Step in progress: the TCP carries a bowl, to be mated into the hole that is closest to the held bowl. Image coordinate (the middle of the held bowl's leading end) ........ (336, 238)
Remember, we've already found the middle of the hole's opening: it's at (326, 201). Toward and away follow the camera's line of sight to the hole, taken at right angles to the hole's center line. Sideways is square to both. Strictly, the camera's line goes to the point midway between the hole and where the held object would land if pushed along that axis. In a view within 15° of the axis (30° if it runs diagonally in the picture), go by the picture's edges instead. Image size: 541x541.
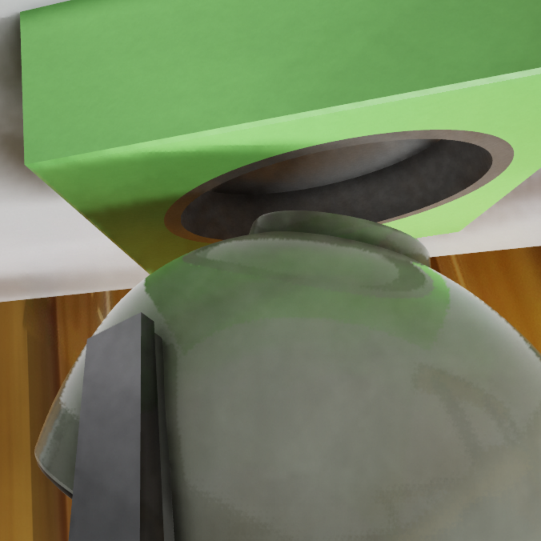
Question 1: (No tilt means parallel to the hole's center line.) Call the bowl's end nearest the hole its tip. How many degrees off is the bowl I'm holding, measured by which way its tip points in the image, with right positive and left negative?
21°
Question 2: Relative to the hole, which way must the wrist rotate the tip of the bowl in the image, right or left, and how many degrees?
Left, 21 degrees
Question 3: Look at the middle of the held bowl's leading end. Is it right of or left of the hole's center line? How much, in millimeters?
0.0 mm
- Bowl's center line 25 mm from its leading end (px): (322, 342)
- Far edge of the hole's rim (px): (334, 231)
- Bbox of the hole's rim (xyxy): [181, 139, 492, 240]
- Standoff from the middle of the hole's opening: 9.7 mm
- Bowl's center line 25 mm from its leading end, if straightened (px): (364, 345)
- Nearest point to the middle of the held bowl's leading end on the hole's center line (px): (336, 238)
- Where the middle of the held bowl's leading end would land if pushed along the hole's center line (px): (326, 201)
